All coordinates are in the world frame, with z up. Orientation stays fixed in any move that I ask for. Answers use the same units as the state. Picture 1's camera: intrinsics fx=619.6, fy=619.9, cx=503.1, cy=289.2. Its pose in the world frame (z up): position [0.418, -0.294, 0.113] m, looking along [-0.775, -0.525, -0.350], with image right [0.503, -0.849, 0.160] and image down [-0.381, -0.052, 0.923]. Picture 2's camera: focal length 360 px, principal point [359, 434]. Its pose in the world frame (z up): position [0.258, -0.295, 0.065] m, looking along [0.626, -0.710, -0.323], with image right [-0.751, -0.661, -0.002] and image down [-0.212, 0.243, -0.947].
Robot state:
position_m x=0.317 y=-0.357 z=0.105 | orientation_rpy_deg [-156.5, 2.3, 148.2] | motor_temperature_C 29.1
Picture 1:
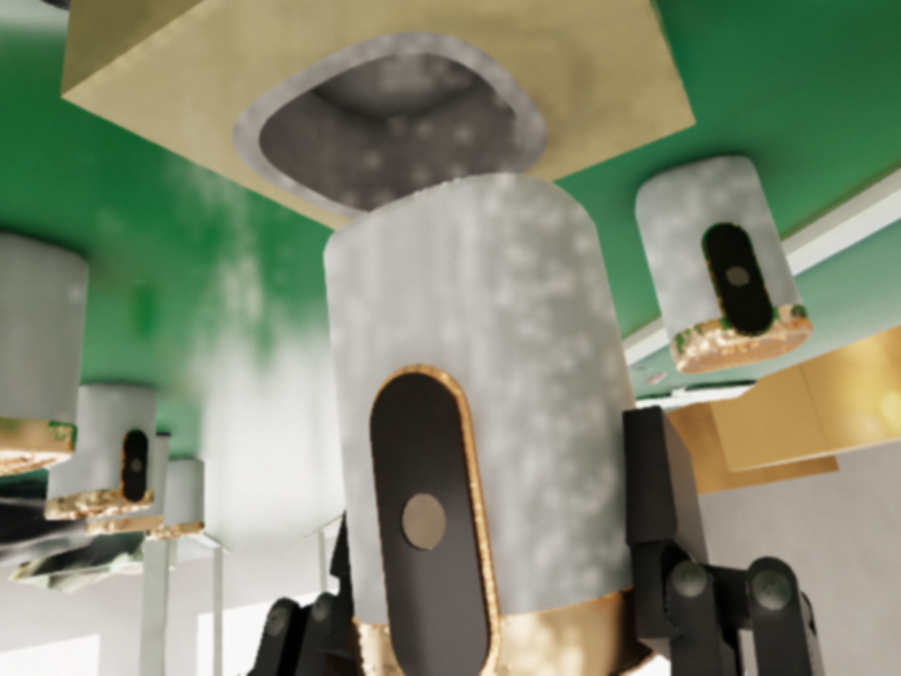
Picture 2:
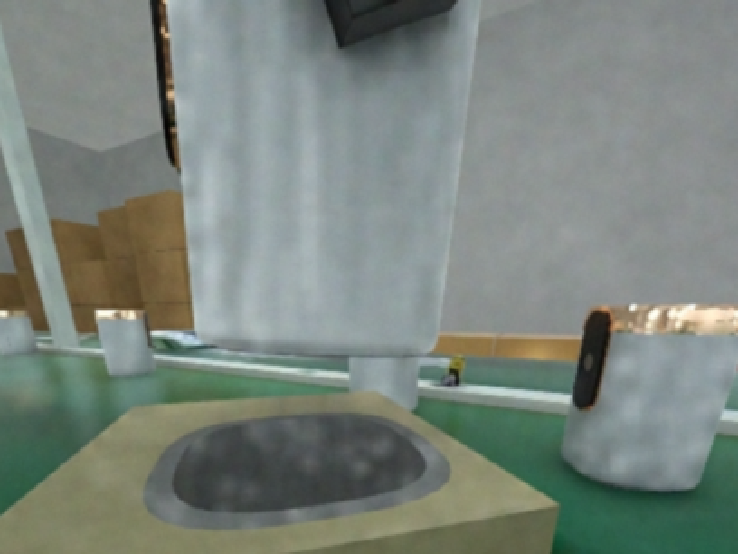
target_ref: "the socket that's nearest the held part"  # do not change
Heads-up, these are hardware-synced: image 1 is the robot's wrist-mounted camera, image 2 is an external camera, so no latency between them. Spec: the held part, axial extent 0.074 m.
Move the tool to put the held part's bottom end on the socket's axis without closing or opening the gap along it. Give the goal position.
x=0.312 y=-0.348 z=0.105

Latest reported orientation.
[-156.5, 2.3, 148.2]
